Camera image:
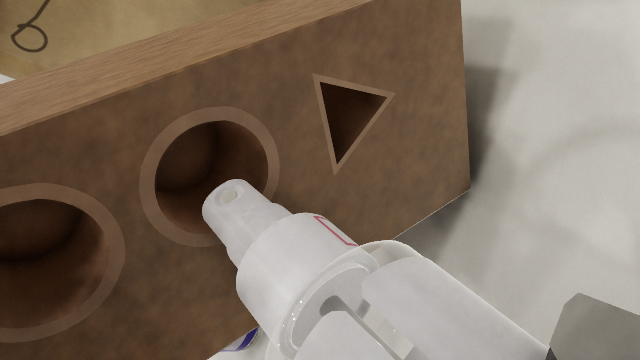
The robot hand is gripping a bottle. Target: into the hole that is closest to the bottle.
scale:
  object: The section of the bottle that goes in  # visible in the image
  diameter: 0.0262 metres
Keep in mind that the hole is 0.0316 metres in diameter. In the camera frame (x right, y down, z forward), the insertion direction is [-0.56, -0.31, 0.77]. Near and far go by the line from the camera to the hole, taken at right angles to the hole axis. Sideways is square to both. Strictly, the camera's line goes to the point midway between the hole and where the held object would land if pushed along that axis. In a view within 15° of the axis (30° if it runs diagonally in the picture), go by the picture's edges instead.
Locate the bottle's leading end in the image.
(226, 201)

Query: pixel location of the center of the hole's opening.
(215, 179)

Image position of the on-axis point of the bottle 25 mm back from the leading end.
(279, 255)

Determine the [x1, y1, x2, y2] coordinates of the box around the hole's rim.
[154, 120, 268, 234]

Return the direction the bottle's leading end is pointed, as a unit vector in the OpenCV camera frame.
[-0.61, -0.46, 0.64]

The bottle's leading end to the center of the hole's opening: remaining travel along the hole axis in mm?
4.3 mm

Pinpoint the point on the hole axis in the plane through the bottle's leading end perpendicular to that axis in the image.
(221, 184)

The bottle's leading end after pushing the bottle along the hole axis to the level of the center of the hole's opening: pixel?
(220, 196)

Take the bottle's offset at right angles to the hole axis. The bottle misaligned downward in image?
Yes

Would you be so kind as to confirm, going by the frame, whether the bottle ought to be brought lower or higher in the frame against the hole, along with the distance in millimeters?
Higher, 2.7 mm

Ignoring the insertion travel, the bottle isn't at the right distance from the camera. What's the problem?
It's too far from the camera.

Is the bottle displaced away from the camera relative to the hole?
Yes

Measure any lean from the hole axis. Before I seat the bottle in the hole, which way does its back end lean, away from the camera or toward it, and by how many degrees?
Away from the camera, by 11 degrees.

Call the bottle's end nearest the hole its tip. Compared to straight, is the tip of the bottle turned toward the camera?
Yes

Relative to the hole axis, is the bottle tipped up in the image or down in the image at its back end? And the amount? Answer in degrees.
Down, 4 degrees

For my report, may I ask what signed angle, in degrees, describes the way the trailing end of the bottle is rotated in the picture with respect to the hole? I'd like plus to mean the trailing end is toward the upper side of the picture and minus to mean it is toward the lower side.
-4°
